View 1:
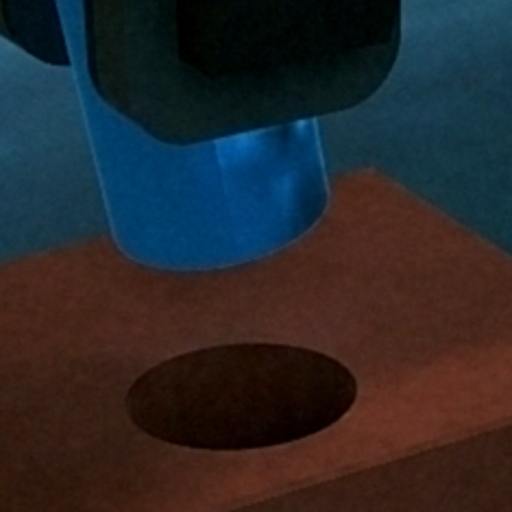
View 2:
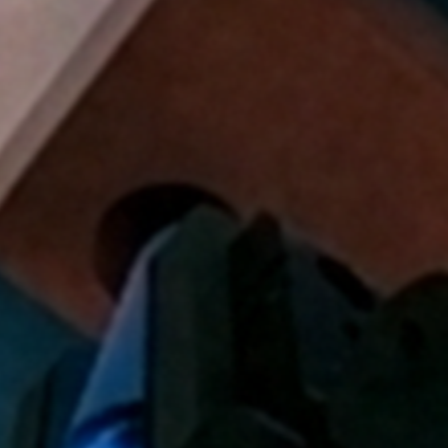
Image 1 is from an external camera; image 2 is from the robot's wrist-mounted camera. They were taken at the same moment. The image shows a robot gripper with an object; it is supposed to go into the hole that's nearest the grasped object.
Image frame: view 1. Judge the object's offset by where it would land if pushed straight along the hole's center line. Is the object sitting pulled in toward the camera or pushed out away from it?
Pushed out away from the camera, 5.7 mm.

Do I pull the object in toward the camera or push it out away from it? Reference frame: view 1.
Pull it in toward the camera, 5.7 mm.

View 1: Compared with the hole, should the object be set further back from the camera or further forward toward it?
Further forward

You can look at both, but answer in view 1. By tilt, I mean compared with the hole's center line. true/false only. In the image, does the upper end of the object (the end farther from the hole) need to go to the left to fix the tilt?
false

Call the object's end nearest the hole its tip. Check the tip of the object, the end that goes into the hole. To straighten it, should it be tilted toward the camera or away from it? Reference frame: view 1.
Toward the camera

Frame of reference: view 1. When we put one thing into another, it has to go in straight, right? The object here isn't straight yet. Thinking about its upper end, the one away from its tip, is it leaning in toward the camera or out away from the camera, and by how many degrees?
In toward the camera, 4 degrees.

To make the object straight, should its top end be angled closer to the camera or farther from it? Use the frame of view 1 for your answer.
It should be angled farther from the camera.
